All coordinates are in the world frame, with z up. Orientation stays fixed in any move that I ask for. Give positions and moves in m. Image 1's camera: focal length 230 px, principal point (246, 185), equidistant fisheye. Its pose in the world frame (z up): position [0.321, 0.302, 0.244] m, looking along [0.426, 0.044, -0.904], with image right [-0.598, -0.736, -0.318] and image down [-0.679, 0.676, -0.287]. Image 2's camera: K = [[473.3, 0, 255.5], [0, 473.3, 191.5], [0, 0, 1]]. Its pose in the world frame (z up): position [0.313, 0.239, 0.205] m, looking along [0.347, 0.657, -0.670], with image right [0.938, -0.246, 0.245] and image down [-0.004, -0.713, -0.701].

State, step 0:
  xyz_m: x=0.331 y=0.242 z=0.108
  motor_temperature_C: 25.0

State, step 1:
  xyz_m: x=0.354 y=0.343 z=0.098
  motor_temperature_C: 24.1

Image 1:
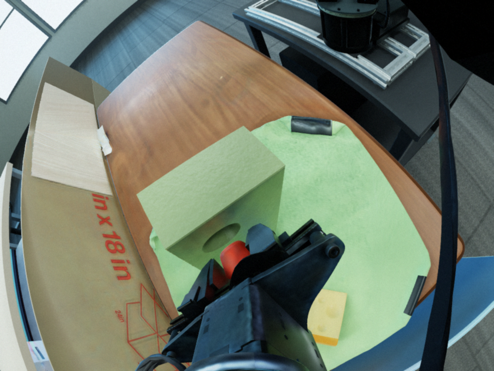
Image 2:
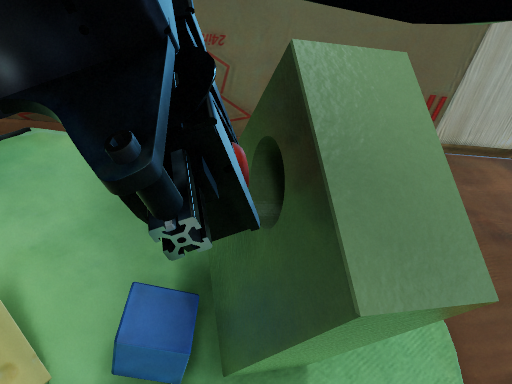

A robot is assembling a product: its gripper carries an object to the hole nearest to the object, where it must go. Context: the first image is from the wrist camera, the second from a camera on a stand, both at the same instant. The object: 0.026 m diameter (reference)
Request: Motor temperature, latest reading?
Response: 24.1 C

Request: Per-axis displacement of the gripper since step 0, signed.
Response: x=0.023 y=0.101 z=-0.010
